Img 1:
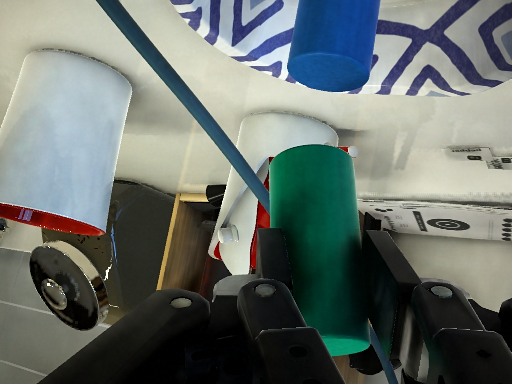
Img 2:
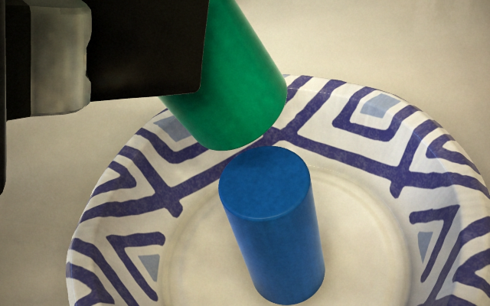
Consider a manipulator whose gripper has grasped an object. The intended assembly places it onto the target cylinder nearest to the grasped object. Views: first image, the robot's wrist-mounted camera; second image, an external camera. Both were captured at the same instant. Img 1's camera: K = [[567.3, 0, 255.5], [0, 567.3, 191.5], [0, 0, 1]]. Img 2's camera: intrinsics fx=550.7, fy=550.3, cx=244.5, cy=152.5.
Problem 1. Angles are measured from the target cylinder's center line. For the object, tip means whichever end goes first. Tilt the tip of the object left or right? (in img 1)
Right

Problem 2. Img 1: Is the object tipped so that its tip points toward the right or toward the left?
Its tip points toward the left.

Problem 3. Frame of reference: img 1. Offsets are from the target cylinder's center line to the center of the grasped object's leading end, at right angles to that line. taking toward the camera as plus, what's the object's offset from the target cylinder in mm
+1.8 mm

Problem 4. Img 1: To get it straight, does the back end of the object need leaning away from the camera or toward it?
Away from the camera

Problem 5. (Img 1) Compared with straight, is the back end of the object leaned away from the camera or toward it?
Toward the camera
